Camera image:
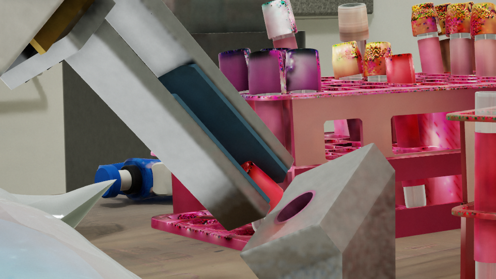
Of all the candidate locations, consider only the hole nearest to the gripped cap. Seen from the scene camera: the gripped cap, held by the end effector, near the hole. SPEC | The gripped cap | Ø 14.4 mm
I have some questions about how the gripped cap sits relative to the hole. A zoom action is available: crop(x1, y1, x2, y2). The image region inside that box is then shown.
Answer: crop(250, 160, 360, 270)
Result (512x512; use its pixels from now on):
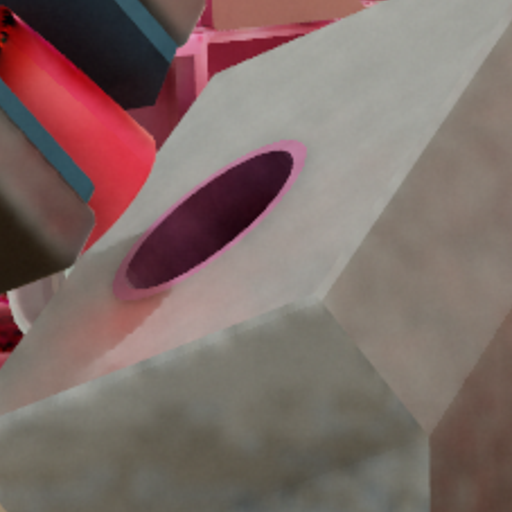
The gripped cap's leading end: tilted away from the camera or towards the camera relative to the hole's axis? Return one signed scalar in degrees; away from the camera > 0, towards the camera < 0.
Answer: +1
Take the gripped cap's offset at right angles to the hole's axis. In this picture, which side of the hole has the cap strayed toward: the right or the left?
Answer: It has strayed toward the left.
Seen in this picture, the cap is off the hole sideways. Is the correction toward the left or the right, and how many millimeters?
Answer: Toward the right, 6.6 mm
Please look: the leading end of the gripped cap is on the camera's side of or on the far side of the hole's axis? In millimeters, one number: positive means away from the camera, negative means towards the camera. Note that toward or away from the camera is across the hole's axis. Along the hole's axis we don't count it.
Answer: -2.7
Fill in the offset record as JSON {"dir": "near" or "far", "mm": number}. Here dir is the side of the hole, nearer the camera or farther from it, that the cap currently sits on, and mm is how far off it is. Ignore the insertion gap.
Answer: {"dir": "near", "mm": 2.7}
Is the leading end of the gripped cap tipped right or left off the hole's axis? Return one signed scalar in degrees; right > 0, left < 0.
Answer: +8
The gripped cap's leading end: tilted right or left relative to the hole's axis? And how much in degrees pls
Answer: 8 degrees right
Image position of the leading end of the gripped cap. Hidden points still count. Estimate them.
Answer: (91, 208)
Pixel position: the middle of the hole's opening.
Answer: (208, 219)
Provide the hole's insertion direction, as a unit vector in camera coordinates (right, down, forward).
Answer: [0.61, 0.76, 0.23]
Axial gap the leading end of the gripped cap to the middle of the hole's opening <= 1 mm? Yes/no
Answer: no
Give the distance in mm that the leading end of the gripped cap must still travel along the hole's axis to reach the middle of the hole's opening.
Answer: 7.4 mm
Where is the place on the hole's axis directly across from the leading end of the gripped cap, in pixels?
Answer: (152, 148)
